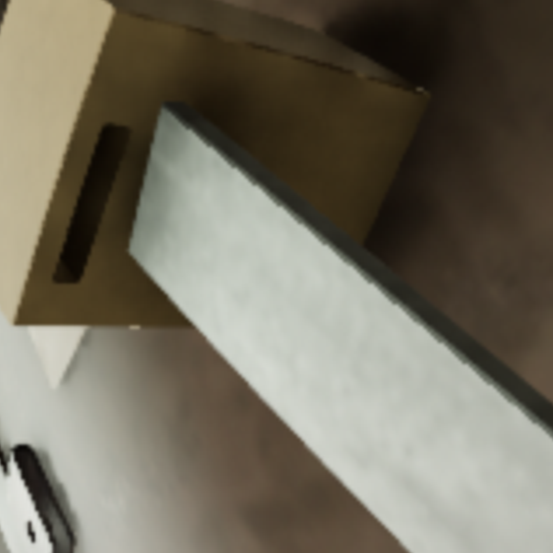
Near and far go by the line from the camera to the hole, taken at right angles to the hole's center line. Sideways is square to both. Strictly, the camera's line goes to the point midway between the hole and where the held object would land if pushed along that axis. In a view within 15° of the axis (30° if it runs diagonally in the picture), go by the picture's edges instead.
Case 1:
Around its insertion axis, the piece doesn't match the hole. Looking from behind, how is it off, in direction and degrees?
Counter-clockwise by 9.5°

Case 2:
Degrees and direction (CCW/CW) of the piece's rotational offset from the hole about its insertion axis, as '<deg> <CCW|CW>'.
9.5 CCW

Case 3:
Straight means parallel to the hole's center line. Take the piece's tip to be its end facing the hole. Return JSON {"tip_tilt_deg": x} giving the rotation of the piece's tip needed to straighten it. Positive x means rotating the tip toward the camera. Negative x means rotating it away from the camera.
{"tip_tilt_deg": -3.7}

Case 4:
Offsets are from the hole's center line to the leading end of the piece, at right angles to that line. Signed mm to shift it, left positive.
9.4 mm
